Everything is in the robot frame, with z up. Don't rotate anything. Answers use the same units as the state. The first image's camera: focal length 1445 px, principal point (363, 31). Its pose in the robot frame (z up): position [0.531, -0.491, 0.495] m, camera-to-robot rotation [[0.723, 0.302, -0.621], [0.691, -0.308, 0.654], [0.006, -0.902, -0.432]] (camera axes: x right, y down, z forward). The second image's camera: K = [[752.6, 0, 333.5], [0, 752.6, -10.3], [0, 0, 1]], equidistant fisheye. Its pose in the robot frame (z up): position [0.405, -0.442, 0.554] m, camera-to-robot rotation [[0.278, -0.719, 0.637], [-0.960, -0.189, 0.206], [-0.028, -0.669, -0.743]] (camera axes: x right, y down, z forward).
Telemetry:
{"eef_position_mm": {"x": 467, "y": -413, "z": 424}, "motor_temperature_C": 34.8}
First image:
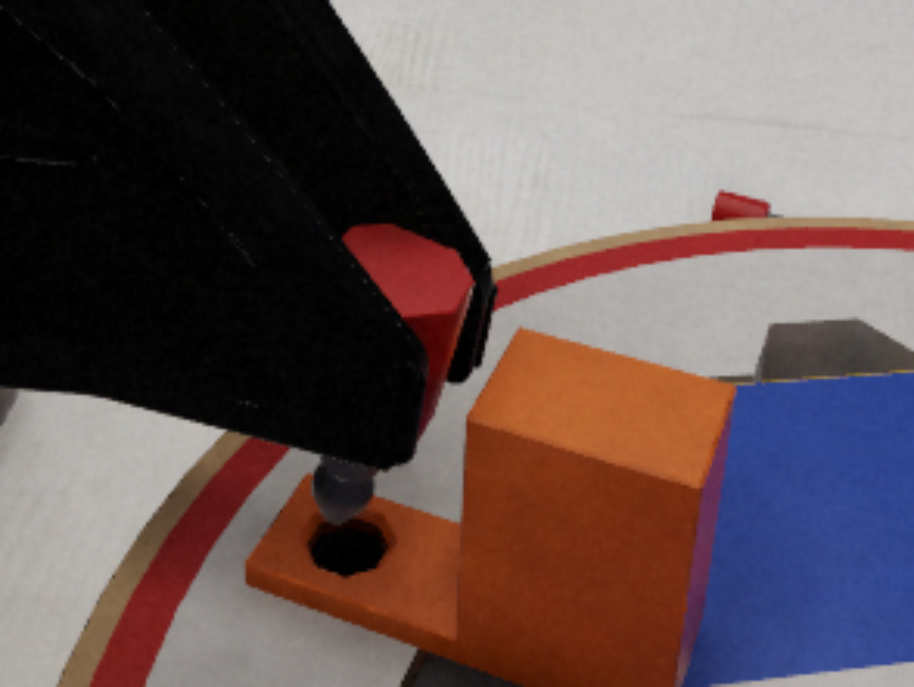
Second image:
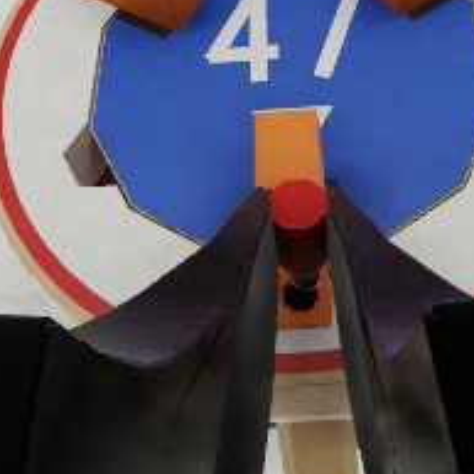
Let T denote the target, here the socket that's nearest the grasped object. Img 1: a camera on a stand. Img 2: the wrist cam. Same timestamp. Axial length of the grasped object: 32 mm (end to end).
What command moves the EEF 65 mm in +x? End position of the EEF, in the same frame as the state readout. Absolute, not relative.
{"x": 532, "y": -413, "z": 424}
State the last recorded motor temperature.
34.8 C
